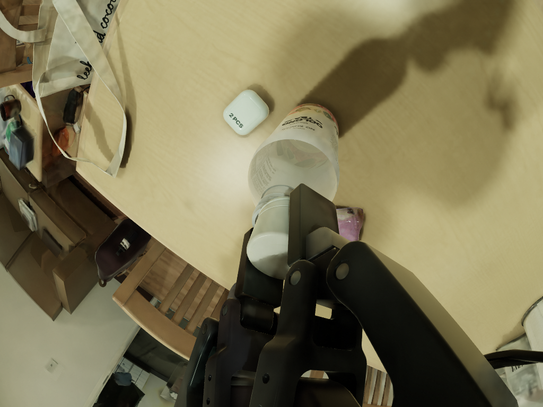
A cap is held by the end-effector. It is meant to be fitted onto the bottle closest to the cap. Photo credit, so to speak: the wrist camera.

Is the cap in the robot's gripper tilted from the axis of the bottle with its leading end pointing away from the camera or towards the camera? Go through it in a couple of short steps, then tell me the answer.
Leading end at [290, 223]
20 mm back along its center line: [282, 253]
If it were straight, that would be at [282, 250]
The difference has a component of 3.8 px away from the camera
At about 1.71 px/mm, that's 3.8 / 1.71 = 2.2 mm
Its rear end leans asin(2.2 / 20) = 6° that way, so its leading end points towards the camera
Answer: towards

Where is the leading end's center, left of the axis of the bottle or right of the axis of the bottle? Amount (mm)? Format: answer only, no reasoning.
right, 7.0 mm

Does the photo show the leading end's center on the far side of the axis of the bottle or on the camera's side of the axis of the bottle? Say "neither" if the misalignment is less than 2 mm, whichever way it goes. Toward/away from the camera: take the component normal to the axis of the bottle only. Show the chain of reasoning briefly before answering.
Leading end at [290, 223], bottle at [275, 226]
Gap along the axis ≈ 4.9 mm
Pushed straight on, it lands at [292, 217]
Its miss has a component of 13.8 px towards the camera
Scale that way ≈ 1.57 px/mm
Offset = 13.8 / 1.57 = 8.8 mm
Answer: camera's side

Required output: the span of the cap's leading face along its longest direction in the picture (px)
66 px

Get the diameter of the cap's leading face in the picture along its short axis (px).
49 px

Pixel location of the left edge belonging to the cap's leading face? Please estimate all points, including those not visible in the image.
[259, 212]

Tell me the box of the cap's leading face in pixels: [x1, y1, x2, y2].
[258, 195, 324, 245]

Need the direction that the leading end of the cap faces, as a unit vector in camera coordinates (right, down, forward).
[0.23, -0.60, 0.76]

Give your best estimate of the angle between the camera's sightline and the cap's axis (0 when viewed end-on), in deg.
43 degrees
